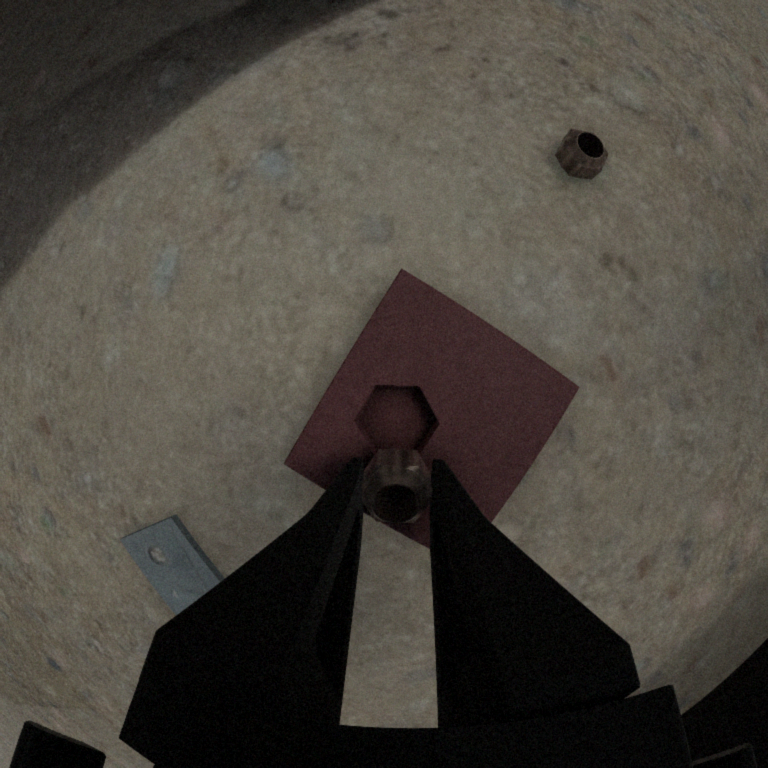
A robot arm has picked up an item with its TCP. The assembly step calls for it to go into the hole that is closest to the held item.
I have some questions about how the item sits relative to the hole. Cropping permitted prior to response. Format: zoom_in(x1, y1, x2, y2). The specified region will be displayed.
zoom_in(270, 310, 540, 580)
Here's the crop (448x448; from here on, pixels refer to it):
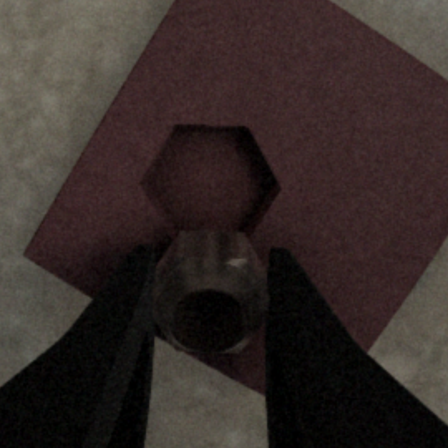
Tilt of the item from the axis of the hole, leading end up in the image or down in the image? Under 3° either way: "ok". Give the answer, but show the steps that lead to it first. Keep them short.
Leading end at [210, 274]
10 mm back along its center line: [209, 304]
If it were straight, that would be at [210, 293]
The difference has a component of 11.5 px down in the image
At about 5.51 px/mm, that's 11.5 / 5.51 = 2.1 mm
Its rear end leans asin(2.1 / 10) = 12° that way, so its leading end points up in the image
=> up
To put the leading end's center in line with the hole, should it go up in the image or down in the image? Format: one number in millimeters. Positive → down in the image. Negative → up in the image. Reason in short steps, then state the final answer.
Leading end at [210, 274], hole at [210, 186]
Gap along the axis ≈ 8.4 mm
Pushed straight in, it lands at [210, 261]
Its miss has a component of 74.9 px down in the image
Scale that way ≈ 5.03 px/mm
Offset = 74.9 / 5.03 = 14.9 mm
=> -14.9
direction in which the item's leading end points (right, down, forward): [0.04, -0.29, 0.96]
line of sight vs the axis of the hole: 10°
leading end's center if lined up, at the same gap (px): [210, 194]
